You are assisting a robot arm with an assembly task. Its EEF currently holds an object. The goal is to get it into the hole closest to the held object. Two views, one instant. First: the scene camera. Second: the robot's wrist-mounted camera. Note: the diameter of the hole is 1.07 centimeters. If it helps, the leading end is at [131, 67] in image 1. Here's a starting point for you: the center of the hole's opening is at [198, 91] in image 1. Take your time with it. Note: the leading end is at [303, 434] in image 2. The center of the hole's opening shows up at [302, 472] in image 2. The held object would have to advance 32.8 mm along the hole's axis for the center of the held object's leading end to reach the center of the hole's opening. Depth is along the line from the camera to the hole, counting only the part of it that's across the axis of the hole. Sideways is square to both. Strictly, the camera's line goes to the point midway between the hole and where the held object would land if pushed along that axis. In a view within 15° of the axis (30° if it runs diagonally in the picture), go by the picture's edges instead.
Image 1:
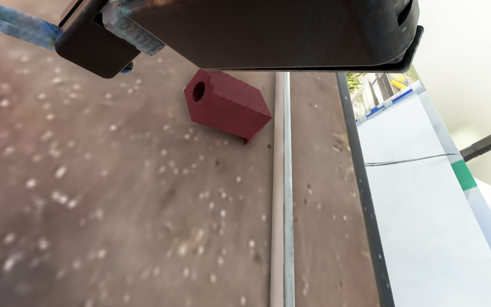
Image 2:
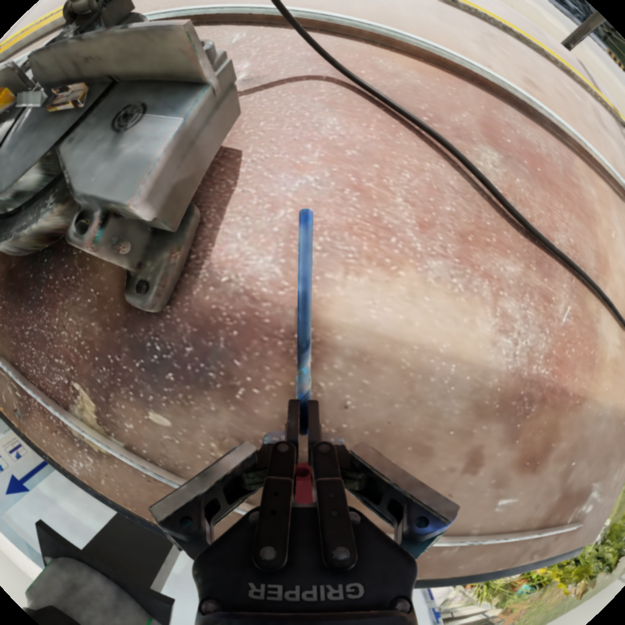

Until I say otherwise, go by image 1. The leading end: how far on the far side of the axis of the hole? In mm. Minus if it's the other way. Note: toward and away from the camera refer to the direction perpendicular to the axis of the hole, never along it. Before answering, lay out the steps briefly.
Image 1: leading end at [131, 67], hole at [198, 91]
Image 2: leading end at [303, 434], hole at [302, 472]
Let g be the gap along the axis, d the offset away from image 1's camera, and s the offset downward in image 1
s ≈ 1.0 mm
In image 1 it looks 29.5 mm out along the axis: 0.88 g + 0.48 d = 29.5
In image 2 it looks 0.6 mm across the axis (right is positive): 0.74 d - 0.67 s = 0.6
Solving: g = 32.6 mm, d = 1.7 mm
Answer: 1.7

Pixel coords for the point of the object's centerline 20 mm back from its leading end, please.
[78, 47]

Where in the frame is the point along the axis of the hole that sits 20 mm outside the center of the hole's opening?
[161, 76]

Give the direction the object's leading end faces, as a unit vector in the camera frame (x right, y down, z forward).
[0.74, 0.18, 0.65]

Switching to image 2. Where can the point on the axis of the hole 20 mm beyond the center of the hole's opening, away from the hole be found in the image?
[302, 450]

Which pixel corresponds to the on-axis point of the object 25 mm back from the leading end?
[303, 400]

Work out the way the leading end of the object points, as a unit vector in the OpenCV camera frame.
[-0.02, 0.99, 0.16]

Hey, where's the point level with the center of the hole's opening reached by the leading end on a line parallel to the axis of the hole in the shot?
[302, 470]

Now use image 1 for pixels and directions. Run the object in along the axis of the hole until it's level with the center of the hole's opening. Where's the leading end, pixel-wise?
[196, 92]
